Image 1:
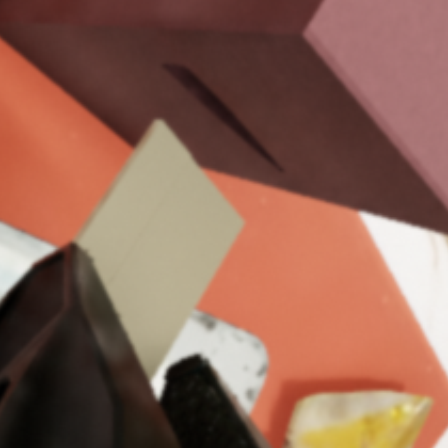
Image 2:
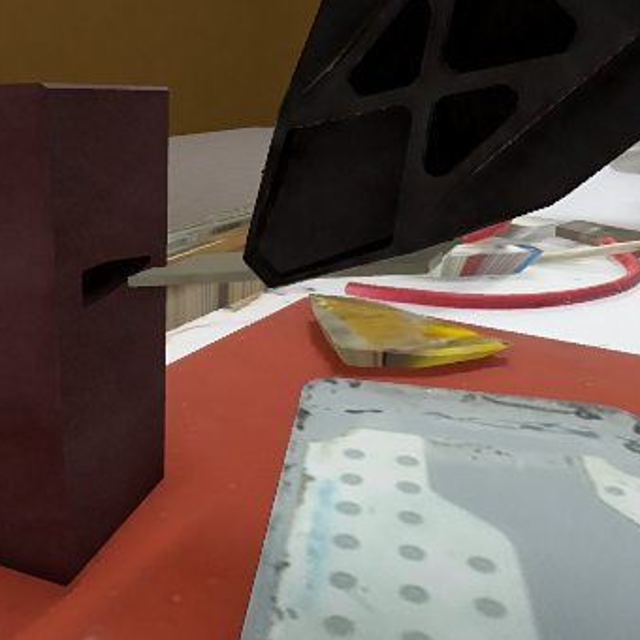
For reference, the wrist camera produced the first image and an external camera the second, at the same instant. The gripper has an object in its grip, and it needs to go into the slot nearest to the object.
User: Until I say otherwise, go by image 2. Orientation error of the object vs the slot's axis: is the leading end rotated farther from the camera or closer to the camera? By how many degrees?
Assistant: Farther, 10°
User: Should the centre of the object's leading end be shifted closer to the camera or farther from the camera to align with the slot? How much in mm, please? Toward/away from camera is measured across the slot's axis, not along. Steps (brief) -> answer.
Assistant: Image 2: leading end at (164, 267), slot at (119, 273)
Image 1: leading end at (204, 173), slot at (231, 121)
Let g be the gap along the axis, d the offset away from image 2's camera, and s the offset downward in image 2
s ≈ -1.4 mm
In image 2 it looks 6.5 mm out along the axis: 0.9 g + 0.44 d = 6.5
In image 1 it looks 0.5 mm across the axis (right is positive): 0.62 d - 0.78 s = 0.5
Solving: g = 7.7 mm, d = -1.0 mm
Final answer: Farther, 1.0 mm
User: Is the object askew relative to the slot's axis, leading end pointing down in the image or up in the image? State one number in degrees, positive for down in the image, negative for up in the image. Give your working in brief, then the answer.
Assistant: Leading end at (164, 267)
30 mm back along its center line: (370, 255)
If it were straight, that would be at (376, 288)
The difference has a component of 31.0 px up in the image
At about 8.04 px/mm, that's 31.0 / 8.04 = 3.9 mm
Its rear end leans asin(3.9 / 30) = 7° that way, so its leading end points down in the image
Final answer: 7
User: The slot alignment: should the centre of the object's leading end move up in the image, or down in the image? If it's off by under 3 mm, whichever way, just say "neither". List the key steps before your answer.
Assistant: Leading end at (164, 267), slot at (119, 273)
Gap along the axis ≈ 7.8 mm
Pushed straight in, it lands at (117, 263)
Its miss has a component of 9.3 px up in the image
Scale that way ≈ 6.58 px/mm
Offset = 9.3 / 6.58 = 1.4 mm
Final answer: neither
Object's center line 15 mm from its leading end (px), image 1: (140, 273)
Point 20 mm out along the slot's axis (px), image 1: (147, 257)
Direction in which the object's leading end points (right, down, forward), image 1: [0.50, -0.79, 0.36]
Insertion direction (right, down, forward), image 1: [0.52, -0.84, 0.15]
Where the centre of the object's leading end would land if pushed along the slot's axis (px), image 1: (236, 120)
